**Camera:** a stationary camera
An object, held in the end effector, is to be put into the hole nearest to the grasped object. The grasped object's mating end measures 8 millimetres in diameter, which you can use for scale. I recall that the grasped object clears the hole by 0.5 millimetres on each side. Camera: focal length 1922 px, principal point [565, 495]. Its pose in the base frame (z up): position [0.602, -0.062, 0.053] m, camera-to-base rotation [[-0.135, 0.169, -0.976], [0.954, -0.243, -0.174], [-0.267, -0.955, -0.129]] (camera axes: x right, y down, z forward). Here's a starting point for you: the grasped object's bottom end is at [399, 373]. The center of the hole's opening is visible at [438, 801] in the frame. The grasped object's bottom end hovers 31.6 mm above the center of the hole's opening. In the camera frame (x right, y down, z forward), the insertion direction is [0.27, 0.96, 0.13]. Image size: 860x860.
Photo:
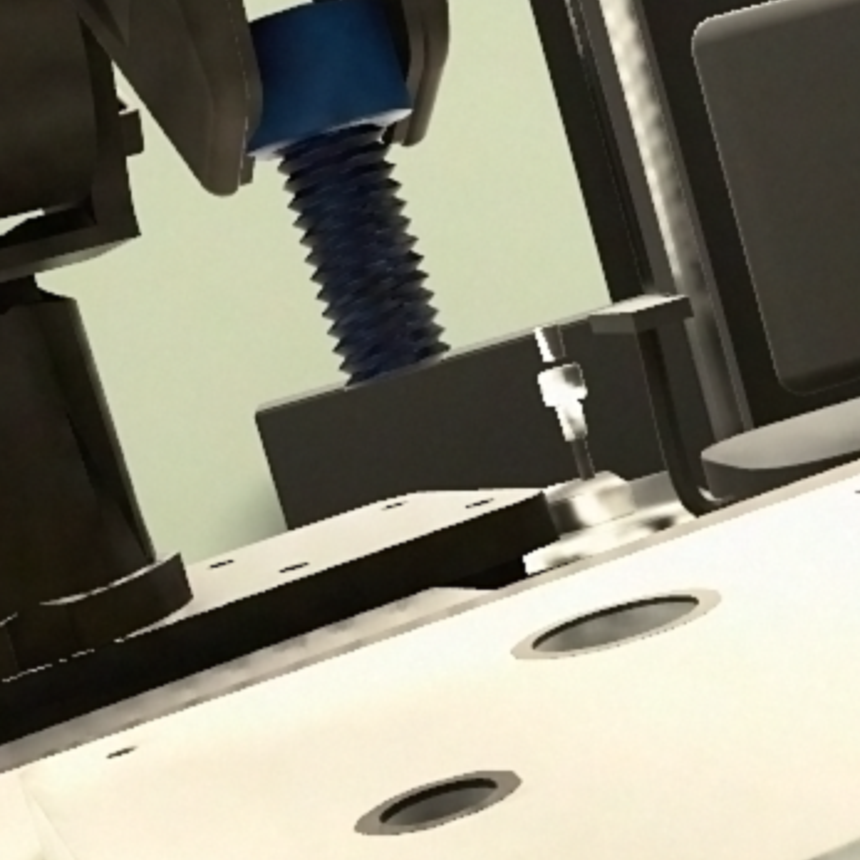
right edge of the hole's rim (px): [497, 783]
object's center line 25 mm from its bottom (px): [293, 25]
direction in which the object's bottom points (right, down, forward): [0.28, 0.95, 0.11]
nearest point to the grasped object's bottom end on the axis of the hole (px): [318, 393]
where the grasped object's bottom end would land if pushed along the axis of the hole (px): [520, 793]
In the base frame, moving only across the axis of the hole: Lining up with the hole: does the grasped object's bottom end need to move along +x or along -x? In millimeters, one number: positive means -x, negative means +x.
2.6
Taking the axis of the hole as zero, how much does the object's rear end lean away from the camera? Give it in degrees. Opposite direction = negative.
1
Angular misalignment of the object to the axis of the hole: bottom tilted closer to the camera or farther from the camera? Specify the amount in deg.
closer, 1°
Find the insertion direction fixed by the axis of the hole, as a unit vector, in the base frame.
[0.00, 0.00, -1.00]
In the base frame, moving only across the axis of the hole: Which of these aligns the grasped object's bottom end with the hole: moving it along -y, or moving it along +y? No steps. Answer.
-y
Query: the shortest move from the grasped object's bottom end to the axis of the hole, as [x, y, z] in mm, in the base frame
[-2.6, -6.8, 0.0]
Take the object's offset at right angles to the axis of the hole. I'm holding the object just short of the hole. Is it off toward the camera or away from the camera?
It's off toward the camera.
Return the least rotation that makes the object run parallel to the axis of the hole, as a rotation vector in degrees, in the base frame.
[-1, 1, 0]
